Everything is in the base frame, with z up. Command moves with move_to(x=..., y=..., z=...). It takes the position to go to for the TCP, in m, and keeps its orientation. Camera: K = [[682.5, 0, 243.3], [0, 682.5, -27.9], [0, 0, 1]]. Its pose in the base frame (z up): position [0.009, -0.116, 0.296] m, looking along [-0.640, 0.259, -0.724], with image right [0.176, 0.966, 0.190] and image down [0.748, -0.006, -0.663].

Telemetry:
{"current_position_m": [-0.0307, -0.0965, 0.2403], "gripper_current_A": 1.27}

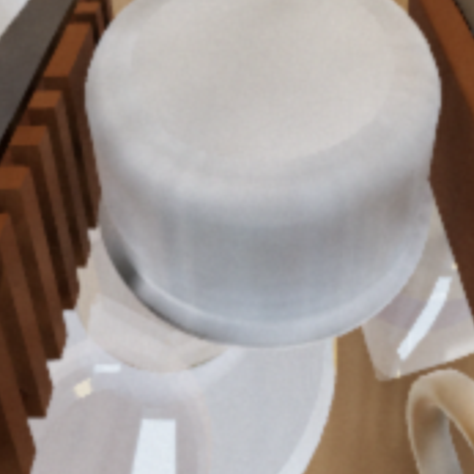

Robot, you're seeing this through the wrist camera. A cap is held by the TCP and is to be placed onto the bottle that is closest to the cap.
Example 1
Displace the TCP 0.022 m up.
move_to(x=-0.0307, y=-0.0965, z=0.2623)
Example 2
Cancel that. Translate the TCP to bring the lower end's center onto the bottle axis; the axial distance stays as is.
move_to(x=-0.0343, y=-0.1018, z=0.2403)
